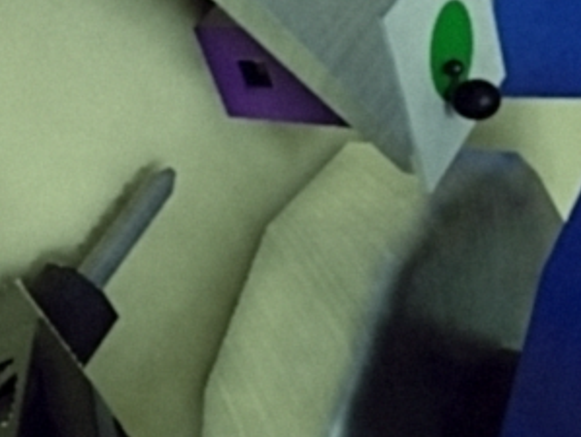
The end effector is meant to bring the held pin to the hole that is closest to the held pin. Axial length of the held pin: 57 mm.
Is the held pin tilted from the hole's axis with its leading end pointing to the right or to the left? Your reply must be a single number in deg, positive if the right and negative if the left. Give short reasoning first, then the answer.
Leading end at (172, 170)
30 mm back along its center line: (78, 296)
If it were straight, that would be at (66, 287)
The difference has a component of 14.6 px to the right
At about 6.42 px/mm, that's 14.6 / 6.42 = 2.3 mm
Its tail end leans asin(2.3 / 30) = 4° that way, so its leading end points to the left
Final answer: -4
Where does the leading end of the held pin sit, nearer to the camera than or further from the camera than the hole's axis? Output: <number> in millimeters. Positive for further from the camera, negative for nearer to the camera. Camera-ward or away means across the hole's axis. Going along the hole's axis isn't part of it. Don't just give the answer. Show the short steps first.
Leading end at (172, 170), hole at (253, 75)
Gap along the axis ≈ 25.4 mm
Pushed straight in, it lands at (245, 88)
Its miss has a component of 15.1 px further from the camera
Scale that way ≈ 3.58 px/mm
Offset = 15.1 / 3.58 = 4.2 mm
Final answer: 4.2
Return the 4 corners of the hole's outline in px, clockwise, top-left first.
(234, 62), (263, 61), (273, 89), (244, 88)
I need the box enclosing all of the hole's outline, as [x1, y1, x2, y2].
[234, 61, 273, 89]
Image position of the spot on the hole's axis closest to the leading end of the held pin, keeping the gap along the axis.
(179, 158)
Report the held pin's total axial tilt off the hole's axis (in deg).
4°
